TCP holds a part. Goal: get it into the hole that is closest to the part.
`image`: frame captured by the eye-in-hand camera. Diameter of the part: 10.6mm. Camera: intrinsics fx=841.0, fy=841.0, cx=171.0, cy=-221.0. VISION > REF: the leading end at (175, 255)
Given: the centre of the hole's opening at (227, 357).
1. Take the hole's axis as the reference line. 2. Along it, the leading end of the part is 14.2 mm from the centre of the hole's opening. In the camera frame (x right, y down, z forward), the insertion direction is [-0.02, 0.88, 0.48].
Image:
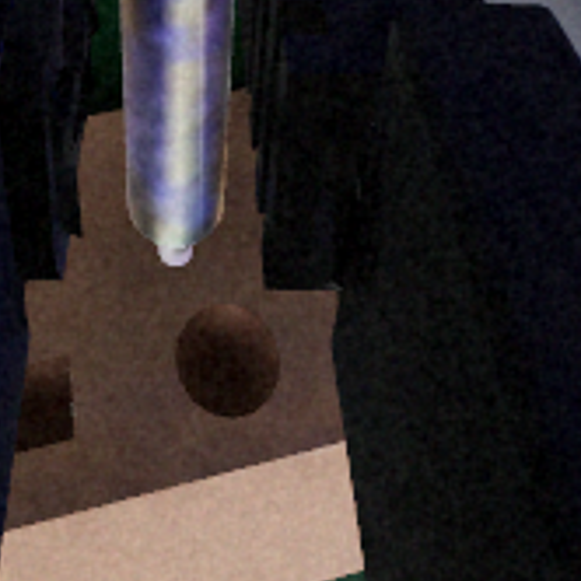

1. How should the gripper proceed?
Shift the part 7.0 mm right and 3.3 mm closer to the camera. Then guide it straight in.
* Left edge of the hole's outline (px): (174, 352)
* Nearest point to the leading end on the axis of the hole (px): (233, 290)
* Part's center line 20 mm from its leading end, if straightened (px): (179, 143)
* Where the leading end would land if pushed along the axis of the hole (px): (173, 323)
